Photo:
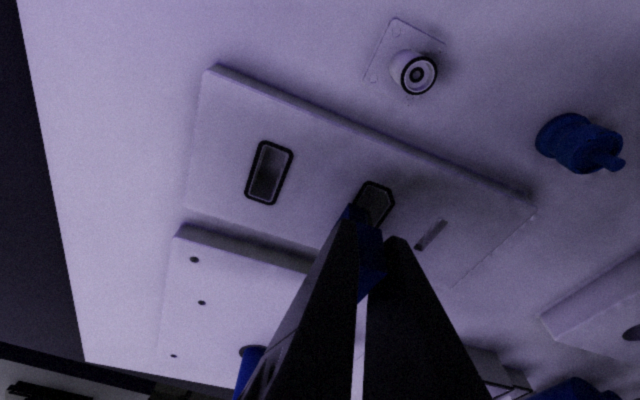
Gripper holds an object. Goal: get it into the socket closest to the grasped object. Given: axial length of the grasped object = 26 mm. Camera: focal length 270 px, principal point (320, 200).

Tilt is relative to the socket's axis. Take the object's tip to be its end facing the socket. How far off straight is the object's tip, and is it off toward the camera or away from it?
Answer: 5.6°, toward the camera

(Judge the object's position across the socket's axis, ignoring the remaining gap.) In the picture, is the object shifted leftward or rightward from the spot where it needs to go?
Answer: It's shifted leftward.

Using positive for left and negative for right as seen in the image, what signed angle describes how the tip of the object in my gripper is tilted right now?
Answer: -3.4°

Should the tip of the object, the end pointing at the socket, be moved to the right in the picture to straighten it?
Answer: No

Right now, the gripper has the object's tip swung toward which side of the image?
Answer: Right

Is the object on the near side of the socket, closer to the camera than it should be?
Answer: No

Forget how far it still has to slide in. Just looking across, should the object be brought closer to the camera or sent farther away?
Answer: closer

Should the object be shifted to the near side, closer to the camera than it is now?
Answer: Yes
